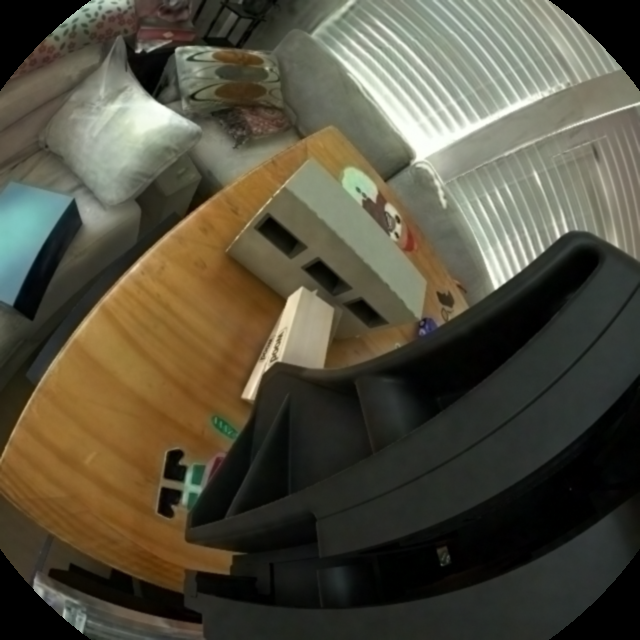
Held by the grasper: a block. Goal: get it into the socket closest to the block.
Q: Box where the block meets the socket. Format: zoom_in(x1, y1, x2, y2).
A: zoom_in(230, 220, 380, 370)
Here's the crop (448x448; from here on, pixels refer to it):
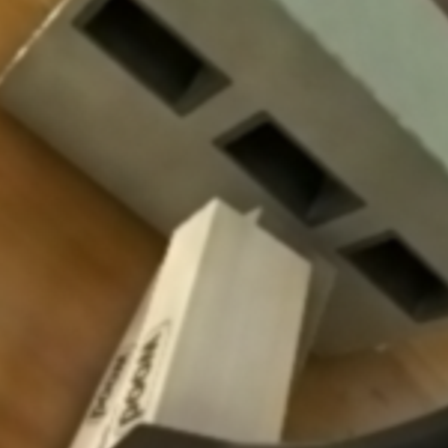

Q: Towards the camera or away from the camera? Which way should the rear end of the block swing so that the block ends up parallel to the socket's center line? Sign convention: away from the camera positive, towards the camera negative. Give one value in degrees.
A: 9.1

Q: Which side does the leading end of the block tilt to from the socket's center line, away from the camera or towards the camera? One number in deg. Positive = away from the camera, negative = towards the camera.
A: 9.1

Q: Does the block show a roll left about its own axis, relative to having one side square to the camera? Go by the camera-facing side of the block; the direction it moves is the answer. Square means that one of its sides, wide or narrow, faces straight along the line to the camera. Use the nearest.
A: no

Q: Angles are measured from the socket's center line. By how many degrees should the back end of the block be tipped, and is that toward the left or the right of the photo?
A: 8.3°, toward the left.

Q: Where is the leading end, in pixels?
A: (243, 246)

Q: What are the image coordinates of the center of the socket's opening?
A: (288, 173)

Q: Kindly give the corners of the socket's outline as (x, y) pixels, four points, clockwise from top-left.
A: (222, 147), (268, 119), (355, 200), (306, 220)

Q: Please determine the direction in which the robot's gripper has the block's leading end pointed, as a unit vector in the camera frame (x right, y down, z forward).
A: [0.17, -0.77, 0.61]

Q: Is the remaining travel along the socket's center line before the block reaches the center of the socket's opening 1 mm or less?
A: no

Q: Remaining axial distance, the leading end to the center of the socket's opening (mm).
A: 21.2 mm

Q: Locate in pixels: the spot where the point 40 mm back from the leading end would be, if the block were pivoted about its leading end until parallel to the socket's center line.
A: (161, 423)

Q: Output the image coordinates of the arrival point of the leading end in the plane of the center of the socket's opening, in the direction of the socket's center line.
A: (280, 170)
